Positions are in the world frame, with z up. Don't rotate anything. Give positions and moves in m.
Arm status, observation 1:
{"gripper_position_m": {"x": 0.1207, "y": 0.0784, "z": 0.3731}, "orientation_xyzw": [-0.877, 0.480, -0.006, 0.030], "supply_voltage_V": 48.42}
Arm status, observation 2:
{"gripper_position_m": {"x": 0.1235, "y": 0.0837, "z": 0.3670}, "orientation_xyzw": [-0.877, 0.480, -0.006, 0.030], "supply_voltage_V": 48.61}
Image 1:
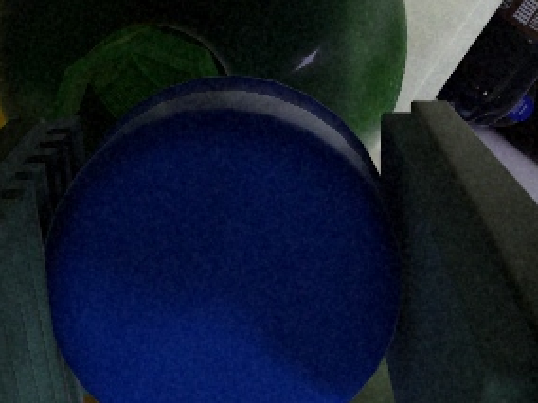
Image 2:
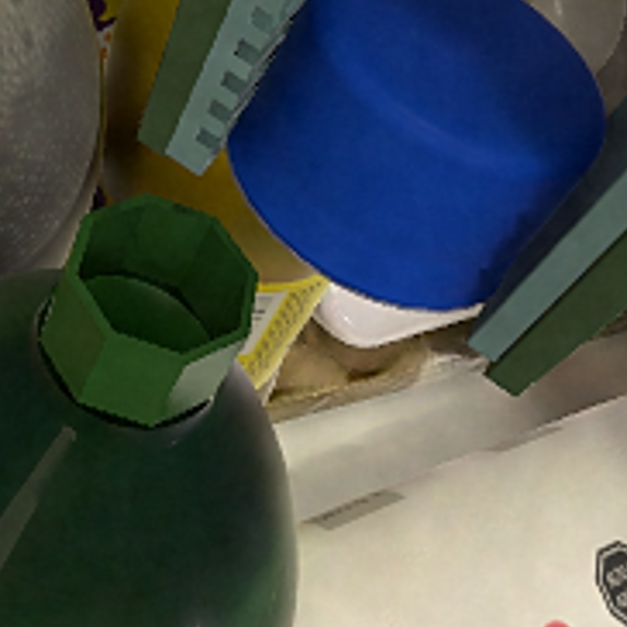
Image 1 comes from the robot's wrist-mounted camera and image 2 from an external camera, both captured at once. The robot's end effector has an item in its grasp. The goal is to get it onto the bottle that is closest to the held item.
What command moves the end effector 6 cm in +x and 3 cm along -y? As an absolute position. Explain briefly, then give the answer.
Now at {"x": 0.1235, "y": 0.0837, "z": 0.3670}
Move by {"x": 0.0600, "y": -0.0300, "z": 0.0000}
x: 0.1235 + 0.0600 = 0.1835
y: 0.0837 - 0.0300 = 0.0537
z: 0.3670 + 0.0000 = 0.3670
Answer: {"x": 0.1835, "y": 0.0537, "z": 0.3670}
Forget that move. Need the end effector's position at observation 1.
{"x": 0.1207, "y": 0.0784, "z": 0.3731}
